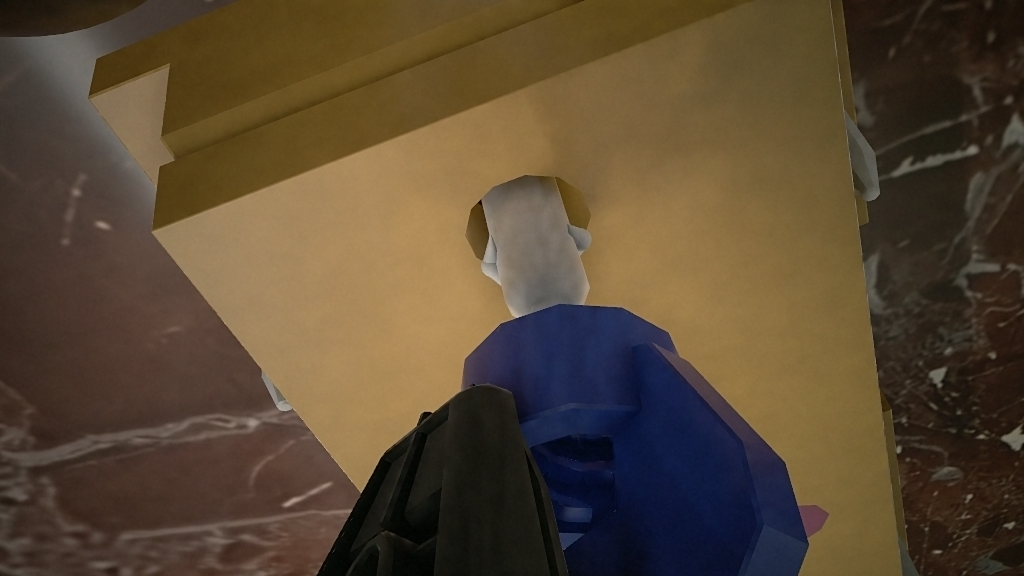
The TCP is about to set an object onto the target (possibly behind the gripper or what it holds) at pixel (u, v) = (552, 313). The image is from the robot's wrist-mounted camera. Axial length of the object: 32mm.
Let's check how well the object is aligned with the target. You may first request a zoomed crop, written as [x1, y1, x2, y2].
[390, 156, 810, 576]
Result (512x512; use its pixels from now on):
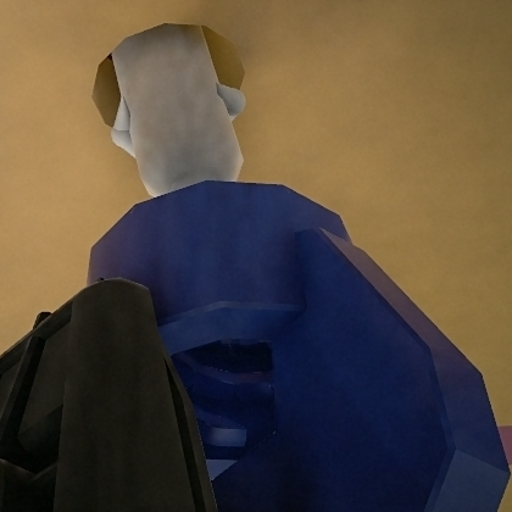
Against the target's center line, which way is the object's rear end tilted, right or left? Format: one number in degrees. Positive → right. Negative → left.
-7
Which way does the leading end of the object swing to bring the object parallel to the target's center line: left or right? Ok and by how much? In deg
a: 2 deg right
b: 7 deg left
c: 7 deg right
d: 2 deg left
b
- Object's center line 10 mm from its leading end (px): (233,376)
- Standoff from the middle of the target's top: 12.1 mm
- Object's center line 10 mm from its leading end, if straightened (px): (249,376)
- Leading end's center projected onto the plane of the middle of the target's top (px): (192,168)
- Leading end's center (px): (221,274)
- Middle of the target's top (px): (198,192)
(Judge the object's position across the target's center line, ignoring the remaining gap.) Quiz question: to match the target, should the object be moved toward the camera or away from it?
Away from it
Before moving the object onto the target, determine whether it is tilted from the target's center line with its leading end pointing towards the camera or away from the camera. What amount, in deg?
2 deg away
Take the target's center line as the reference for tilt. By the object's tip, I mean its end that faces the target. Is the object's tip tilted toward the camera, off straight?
No.
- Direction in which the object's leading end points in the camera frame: [-0.04, -0.68, 0.73]
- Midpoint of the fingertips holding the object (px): (217,403)
